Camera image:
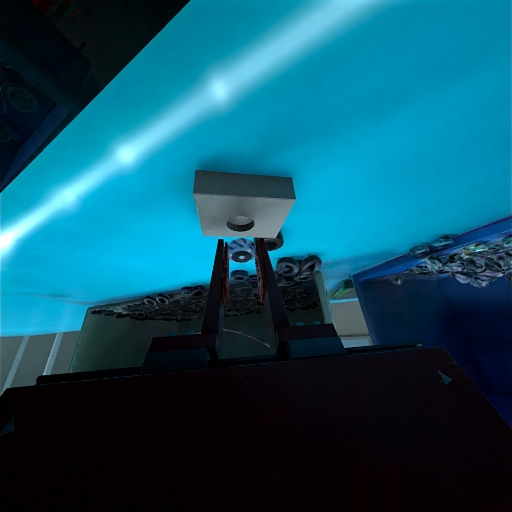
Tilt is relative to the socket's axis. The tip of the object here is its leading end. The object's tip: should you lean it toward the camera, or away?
toward
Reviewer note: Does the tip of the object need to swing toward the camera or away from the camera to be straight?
The tip needs to swing 12° toward the camera.
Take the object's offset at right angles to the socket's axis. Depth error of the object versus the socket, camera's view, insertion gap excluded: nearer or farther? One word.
nearer
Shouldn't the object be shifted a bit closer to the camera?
No
